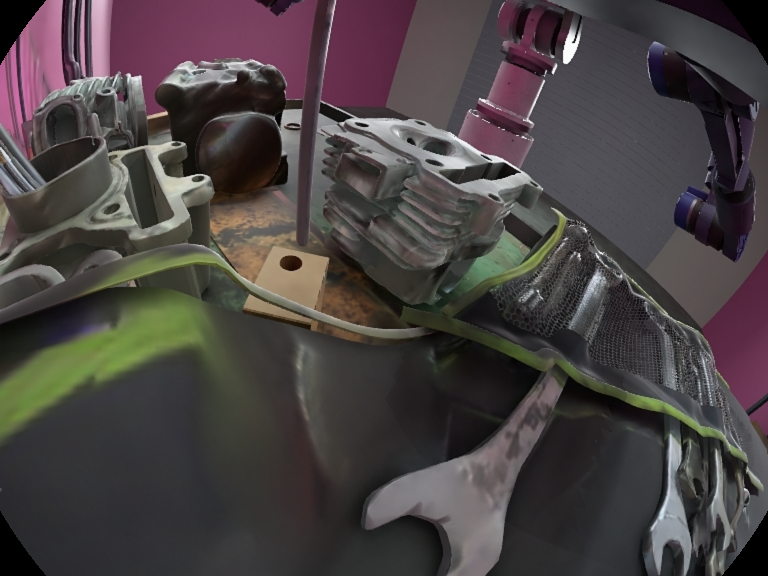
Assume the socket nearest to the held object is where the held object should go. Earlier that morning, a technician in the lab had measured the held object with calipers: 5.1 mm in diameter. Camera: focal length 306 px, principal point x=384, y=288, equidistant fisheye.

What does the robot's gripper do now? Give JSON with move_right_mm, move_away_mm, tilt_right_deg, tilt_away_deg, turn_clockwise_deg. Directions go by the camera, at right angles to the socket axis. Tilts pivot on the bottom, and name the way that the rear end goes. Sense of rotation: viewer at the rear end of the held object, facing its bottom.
{"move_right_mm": -4.4, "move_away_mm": 12.9, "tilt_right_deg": 3, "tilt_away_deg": 5, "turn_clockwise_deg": 0}
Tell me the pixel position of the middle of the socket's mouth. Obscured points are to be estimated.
x=290, y=262
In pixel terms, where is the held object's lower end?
x=302, y=242
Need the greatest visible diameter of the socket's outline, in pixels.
23 px
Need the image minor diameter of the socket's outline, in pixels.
15 px
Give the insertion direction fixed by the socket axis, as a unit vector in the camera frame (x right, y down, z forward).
[-0.25, 0.69, 0.68]
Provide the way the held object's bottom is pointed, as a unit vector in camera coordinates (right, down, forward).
[-0.20, 0.63, 0.75]
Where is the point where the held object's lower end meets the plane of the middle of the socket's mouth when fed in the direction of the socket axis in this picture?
x=299, y=282
